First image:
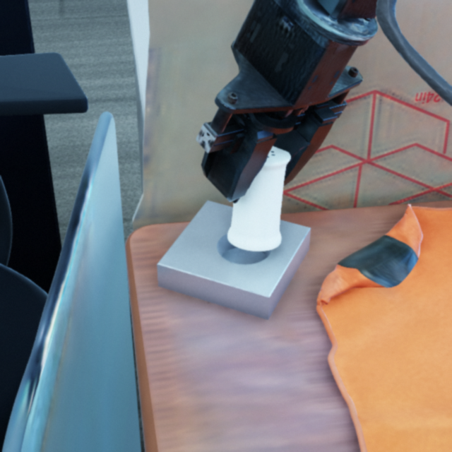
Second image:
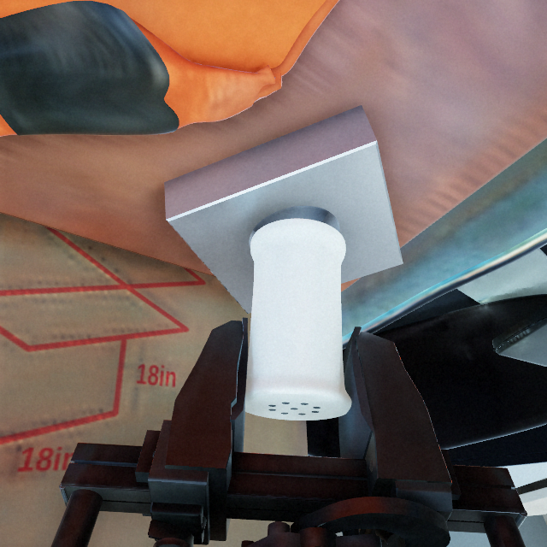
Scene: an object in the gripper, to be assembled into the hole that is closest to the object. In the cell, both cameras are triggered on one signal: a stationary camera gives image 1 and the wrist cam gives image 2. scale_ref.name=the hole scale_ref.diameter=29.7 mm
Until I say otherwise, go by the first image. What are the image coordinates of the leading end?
(254, 240)

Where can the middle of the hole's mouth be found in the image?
(244, 246)

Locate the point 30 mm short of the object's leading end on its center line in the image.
(258, 188)

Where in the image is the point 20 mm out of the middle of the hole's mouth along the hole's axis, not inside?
(245, 217)

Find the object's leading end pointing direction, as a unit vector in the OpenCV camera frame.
[-0.07, 0.91, 0.42]

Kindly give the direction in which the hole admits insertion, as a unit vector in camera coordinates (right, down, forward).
[-0.01, 0.79, 0.61]

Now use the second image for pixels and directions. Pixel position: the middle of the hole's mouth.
(294, 237)

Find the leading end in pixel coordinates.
(297, 244)

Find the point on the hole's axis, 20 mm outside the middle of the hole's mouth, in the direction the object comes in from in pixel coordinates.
(306, 288)

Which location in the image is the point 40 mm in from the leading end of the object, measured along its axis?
(294, 372)

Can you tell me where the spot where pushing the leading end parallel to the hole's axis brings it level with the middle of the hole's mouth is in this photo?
(293, 225)

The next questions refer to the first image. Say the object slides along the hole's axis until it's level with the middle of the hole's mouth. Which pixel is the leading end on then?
(253, 251)

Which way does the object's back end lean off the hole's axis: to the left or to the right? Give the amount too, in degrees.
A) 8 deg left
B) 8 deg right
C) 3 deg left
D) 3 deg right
D

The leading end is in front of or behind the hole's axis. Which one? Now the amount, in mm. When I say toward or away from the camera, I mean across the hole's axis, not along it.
in front, 4 mm

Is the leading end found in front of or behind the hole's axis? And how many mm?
in front, 4 mm

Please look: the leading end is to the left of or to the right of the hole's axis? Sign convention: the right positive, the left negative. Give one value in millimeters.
5

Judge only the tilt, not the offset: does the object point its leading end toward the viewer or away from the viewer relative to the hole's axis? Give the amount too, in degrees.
toward, 13 deg

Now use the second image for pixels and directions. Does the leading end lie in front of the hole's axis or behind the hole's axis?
in front

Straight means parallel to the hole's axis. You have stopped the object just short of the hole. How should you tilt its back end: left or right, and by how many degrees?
Right, 13°

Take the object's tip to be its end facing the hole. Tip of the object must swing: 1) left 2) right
1
